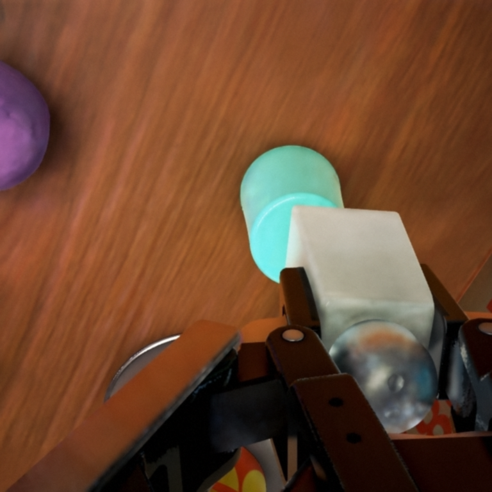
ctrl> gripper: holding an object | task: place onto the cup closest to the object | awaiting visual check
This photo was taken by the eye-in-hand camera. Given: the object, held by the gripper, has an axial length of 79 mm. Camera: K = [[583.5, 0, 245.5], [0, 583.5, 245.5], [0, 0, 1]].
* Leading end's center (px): (338, 255)
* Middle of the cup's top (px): (300, 242)
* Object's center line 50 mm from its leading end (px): (366, 338)
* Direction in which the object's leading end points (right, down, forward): [0.00, -0.41, 0.91]
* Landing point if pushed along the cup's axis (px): (328, 230)
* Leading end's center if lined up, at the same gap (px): (306, 269)
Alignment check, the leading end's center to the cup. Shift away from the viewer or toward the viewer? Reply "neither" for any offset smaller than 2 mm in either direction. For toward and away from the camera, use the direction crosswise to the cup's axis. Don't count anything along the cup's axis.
neither
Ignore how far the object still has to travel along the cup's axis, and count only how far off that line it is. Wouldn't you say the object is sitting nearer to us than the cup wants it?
Yes
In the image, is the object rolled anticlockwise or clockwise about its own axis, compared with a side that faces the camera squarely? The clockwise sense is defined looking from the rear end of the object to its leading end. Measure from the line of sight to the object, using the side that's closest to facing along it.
Clockwise
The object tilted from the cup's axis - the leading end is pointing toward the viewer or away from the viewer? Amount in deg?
Toward, 4°
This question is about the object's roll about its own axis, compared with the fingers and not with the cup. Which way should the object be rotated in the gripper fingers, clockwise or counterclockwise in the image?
Counterclockwise
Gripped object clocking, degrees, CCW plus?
-6°
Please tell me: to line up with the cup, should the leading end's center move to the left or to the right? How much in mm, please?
Left, 11.5 mm
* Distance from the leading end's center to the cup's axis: 11.6 mm
